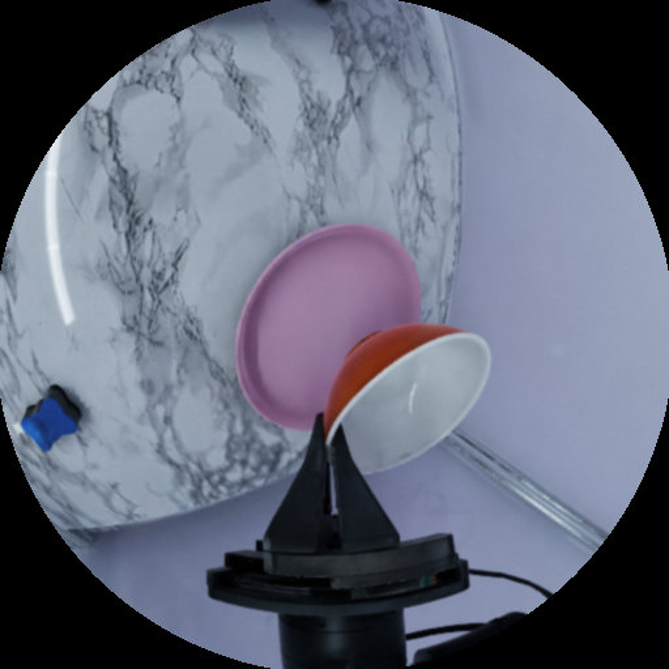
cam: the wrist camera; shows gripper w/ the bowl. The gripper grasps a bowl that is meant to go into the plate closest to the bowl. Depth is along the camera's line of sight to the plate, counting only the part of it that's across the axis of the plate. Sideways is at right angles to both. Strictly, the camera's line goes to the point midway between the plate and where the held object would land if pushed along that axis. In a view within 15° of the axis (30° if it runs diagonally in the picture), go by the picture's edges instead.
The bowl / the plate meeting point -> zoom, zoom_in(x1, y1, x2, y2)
zoom_in(120, 130, 480, 490)
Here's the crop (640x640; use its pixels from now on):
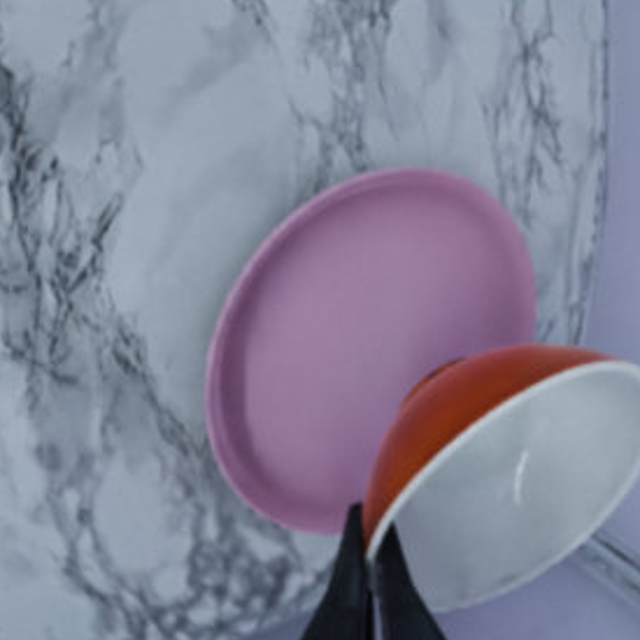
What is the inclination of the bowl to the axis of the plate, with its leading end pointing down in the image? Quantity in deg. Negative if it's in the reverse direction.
-13
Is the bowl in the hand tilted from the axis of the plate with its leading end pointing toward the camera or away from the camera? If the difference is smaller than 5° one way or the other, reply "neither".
Away
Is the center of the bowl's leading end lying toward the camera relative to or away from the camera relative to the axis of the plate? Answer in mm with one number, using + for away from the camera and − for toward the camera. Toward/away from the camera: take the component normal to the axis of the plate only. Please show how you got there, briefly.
Leading end at [459, 417], plate at [411, 377]
Gap along the axis ≈ 40.0 mm
Pushed straight in, it lands at [402, 379]
Its miss has a component of 6.6 px toward the camera
Scale that way ≈ 1.42 px/mm
Offset = 6.6 / 1.42 = 4.6 mm
So: -4.6
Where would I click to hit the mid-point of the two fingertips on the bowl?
[372, 512]
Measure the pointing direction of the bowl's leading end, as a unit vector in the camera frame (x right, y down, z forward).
[-0.33, -0.50, 0.80]
